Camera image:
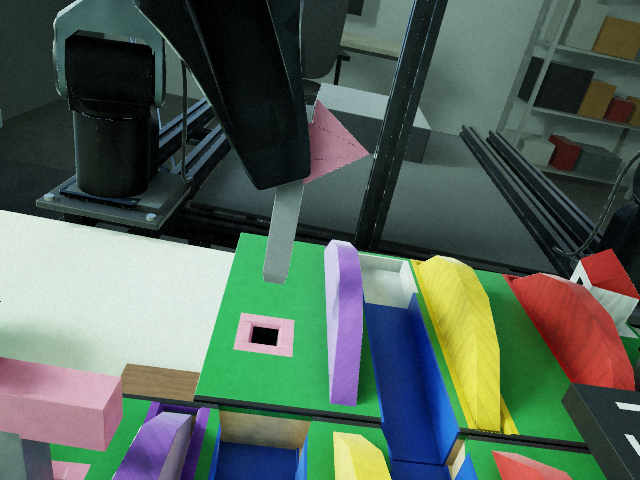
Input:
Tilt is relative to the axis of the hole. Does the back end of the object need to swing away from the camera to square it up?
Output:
No
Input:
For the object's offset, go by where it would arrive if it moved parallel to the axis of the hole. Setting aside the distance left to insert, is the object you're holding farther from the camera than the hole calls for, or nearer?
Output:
Farther
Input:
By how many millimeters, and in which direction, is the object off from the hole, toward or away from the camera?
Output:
3.0 mm away from the camera
